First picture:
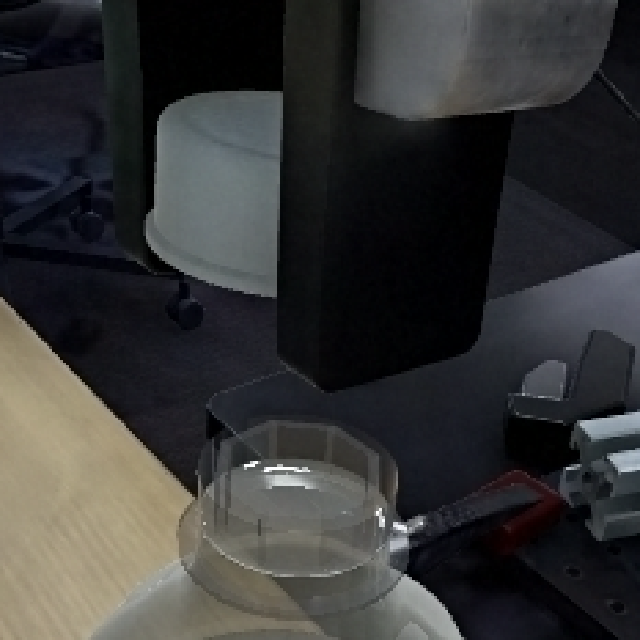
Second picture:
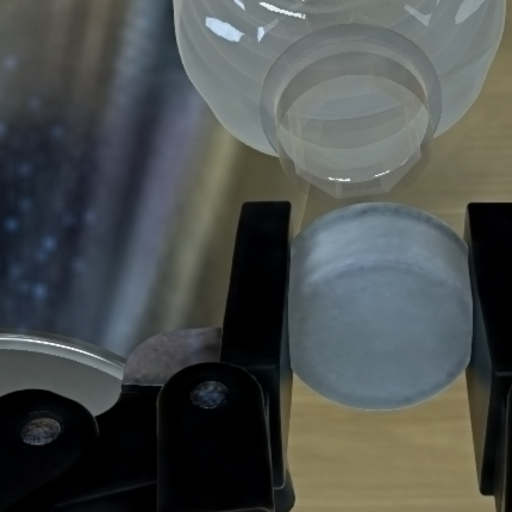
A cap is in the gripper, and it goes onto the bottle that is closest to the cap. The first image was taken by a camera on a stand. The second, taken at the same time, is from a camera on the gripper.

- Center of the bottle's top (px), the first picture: [299, 467]
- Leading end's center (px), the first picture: [285, 244]
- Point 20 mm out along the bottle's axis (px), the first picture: [308, 324]
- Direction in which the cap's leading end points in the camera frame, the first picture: [-0.13, 0.79, 0.60]
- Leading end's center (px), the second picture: [376, 287]
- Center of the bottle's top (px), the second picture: [355, 144]
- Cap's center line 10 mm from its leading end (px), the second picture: [378, 330]
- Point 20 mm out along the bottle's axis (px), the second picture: [365, 218]
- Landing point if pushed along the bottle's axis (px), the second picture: [360, 166]
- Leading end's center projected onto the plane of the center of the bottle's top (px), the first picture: [274, 481]
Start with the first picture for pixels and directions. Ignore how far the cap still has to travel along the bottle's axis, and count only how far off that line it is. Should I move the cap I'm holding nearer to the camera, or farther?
I should move it farther.
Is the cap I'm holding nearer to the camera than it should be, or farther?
It's nearer than it should be.
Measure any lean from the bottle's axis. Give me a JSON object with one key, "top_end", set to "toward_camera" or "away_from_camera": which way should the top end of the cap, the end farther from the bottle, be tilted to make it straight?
{"top_end": "toward_camera"}
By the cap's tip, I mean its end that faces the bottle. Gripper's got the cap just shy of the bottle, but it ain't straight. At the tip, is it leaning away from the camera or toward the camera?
Toward
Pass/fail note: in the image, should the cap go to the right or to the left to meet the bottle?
To the right
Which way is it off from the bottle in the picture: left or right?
Left
